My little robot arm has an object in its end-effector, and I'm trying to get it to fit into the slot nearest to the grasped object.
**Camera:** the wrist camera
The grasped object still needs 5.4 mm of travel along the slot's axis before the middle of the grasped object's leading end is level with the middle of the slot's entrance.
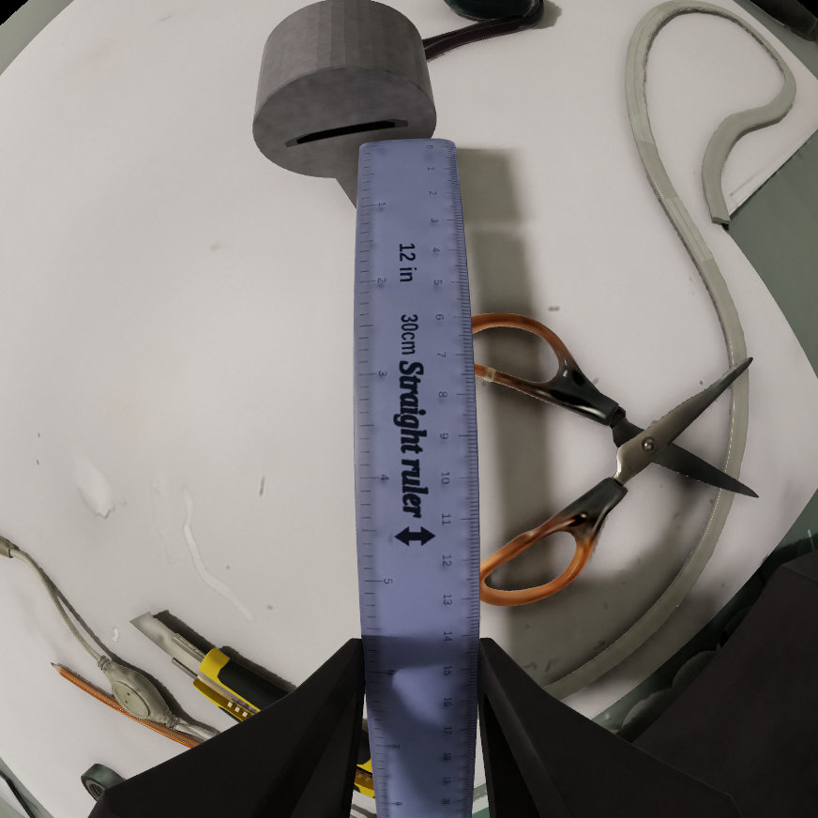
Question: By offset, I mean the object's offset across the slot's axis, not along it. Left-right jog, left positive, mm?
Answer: 19.6 mm
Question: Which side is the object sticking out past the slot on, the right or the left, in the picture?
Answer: right
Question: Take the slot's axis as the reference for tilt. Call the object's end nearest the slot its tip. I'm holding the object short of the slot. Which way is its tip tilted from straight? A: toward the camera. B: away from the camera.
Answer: B
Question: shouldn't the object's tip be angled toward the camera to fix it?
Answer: yes
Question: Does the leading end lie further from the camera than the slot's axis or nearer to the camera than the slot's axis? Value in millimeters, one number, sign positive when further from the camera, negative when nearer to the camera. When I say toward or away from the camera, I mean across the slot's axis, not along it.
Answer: +1.7
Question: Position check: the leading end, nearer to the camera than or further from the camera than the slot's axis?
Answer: Further
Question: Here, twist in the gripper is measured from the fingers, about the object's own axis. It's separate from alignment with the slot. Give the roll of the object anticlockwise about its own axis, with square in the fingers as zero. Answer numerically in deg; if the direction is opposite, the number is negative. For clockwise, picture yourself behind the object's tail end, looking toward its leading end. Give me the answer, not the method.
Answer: 0
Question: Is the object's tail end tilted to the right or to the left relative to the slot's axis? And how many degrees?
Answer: 4 degrees left
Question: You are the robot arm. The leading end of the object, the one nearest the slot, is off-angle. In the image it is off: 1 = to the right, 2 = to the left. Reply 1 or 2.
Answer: 1
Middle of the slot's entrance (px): (344, 130)
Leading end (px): (406, 140)
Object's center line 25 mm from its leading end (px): (408, 195)
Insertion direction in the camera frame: [-0.09, -0.99, -0.07]
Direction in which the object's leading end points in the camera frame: [-0.03, -1.00, 0.04]
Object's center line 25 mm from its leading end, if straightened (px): (414, 200)
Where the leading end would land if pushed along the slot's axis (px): (405, 128)
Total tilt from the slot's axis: 8 degrees
